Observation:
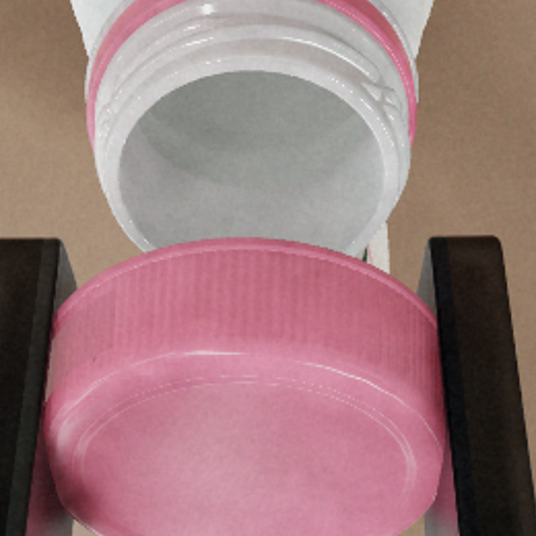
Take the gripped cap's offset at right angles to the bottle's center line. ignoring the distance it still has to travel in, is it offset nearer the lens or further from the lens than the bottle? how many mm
further from the lens, 3.5 mm
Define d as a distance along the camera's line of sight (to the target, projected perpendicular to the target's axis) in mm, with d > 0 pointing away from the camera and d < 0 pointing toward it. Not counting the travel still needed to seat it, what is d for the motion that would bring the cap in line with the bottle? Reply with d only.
-3.5
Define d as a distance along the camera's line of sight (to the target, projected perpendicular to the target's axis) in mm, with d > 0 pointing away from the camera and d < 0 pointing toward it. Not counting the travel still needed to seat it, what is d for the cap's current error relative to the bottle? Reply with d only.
3.5
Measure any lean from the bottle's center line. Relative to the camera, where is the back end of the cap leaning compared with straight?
Away from the camera
